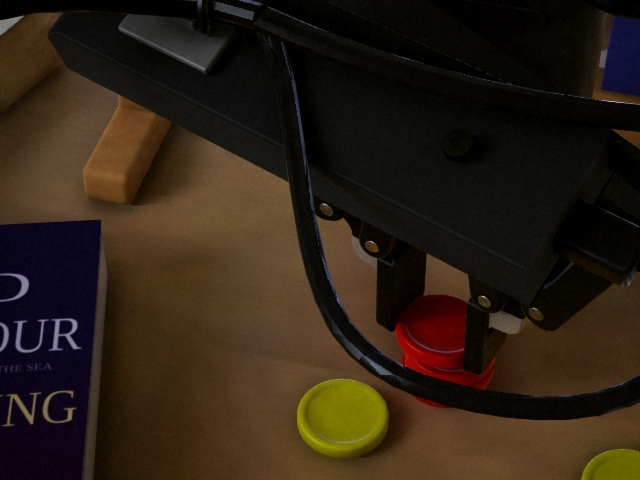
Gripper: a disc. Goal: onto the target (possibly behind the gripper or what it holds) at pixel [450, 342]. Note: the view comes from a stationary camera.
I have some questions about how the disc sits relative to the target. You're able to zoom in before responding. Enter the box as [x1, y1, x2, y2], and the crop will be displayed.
[320, 270, 510, 460]
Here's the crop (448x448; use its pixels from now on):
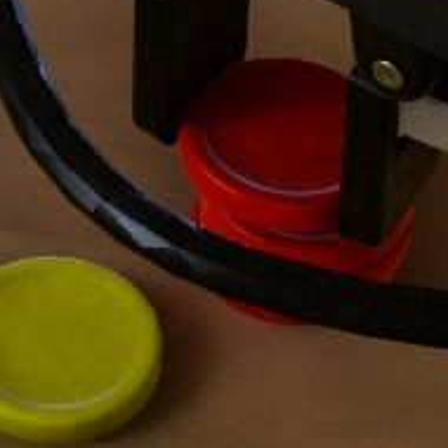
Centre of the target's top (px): (308, 171)
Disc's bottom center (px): (284, 156)
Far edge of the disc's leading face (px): (292, 83)
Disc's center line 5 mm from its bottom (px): (288, 132)
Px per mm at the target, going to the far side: 5.0
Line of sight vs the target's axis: 42.0°
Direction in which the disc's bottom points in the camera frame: [-0.07, 0.75, 0.66]
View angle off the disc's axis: 45.7°
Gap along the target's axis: 6.7 mm
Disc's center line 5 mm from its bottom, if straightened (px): (286, 133)
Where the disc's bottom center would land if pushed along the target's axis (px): (281, 186)

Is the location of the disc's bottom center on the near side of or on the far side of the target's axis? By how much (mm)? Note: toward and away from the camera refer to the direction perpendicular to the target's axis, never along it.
3.8 mm to the near side

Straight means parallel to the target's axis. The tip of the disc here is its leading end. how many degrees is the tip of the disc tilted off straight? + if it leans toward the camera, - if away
+3.4°

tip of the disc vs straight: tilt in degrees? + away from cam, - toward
-3.4°

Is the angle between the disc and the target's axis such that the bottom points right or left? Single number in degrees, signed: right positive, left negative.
-2.4
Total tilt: 4.2°
